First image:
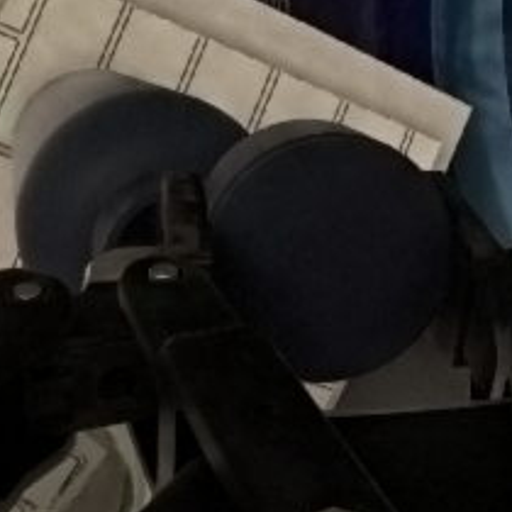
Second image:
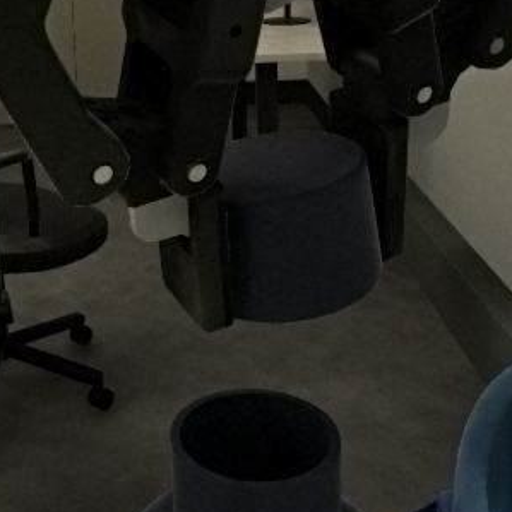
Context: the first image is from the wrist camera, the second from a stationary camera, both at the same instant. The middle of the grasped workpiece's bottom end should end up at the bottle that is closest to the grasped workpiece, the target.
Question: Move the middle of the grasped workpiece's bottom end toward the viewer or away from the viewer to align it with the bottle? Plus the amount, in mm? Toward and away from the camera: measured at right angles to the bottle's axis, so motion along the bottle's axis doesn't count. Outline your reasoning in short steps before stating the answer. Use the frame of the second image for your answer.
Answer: The second image: leading end at (288, 275), bottle at (254, 433)
The first image: leading end at (304, 228), bottle at (184, 267)
Let g be the gap along the axis, d the offset away from the second image's camera, and s the offset to the right in the second image
s ≈ 8.2 mm
In the second image it looks 34.1 mm out along the axis: 0.84 g + 0.54 d - 0.01 s = 34.1
In the first image it looks 22.2 mm across the axis (right is positive): 0.93 d + 0.38 s = 22.2
Solving: g = 27.5 mm, d = 20.5 mm
=> toward, 20.5 mm
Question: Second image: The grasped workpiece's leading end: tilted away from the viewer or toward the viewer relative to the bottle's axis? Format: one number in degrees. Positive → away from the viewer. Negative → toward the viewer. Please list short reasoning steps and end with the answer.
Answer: If it were straight, the grasped workpiece would be seen about 66° from end-on
It's seen about 62° from end-on
Its rear end leans 66 - 62 = 4° toward the viewer, so its leading end points away from the viewer
=> 4
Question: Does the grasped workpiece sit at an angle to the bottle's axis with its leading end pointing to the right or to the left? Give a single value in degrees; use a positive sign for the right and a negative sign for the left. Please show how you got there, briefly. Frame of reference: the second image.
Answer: Leading end at (288, 275)
20 mm back along its center line: (274, 196)
If it were straight, that would be at (287, 193)
The difference has a component of 13.3 px to the left
At about 4.48 px/mm, that's 13.3 / 4.48 = 3.0 mm
Its rear end leans asin(3.0 / 20) = 9° that way, so its leading end points to the right
=> 9
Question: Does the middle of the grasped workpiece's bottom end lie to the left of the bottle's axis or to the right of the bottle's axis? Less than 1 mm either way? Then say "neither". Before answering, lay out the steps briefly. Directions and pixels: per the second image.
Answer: Leading end at (288, 275), bottle at (254, 433)
Gap along the axis ≈ 27.4 mm
Pushed straight on, it lands at (290, 384)
Its miss has a component of 36.9 px to the right
Scale that way ≈ 4.48 px/mm
Offset = 36.9 / 4.48 = 8.2 mm
=> right
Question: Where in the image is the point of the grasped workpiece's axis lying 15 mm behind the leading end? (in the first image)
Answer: (317, 245)
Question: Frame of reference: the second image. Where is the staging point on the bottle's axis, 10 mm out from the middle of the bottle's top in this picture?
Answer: (253, 391)
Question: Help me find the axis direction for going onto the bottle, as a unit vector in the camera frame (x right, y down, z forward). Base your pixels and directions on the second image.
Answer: [0.05, 0.98, 0.18]
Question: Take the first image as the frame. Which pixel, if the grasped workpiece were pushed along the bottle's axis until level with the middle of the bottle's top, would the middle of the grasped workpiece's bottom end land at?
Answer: (264, 203)
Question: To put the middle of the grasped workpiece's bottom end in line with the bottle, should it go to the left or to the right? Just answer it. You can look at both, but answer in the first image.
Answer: left
